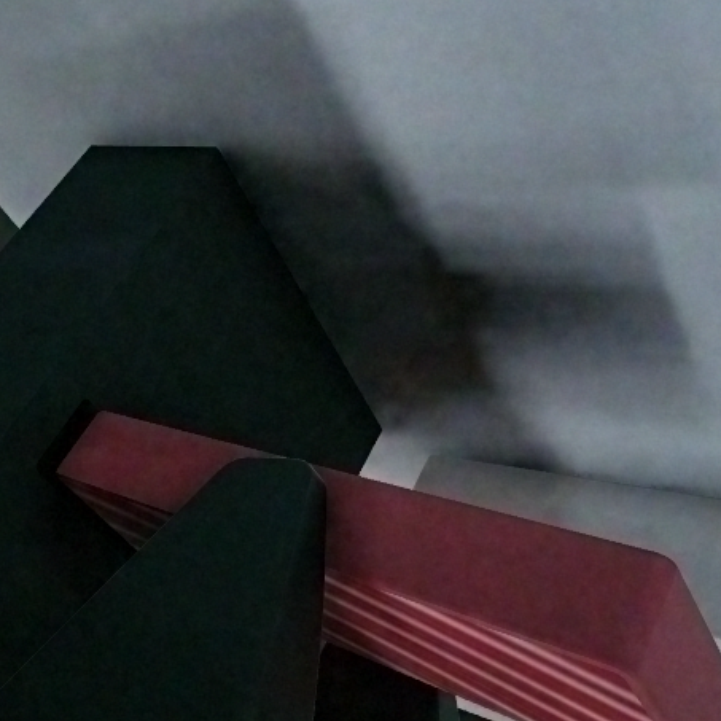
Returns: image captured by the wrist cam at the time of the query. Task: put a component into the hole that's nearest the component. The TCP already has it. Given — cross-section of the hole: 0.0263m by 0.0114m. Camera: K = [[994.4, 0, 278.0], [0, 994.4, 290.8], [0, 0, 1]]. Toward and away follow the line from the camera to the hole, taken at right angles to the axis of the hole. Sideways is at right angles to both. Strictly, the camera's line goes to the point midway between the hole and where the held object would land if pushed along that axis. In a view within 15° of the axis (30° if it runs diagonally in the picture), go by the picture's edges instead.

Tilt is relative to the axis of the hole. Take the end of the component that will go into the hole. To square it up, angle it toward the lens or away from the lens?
Toward the lens
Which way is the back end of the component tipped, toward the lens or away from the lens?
Toward the lens
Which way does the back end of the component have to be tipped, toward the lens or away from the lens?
Away from the lens
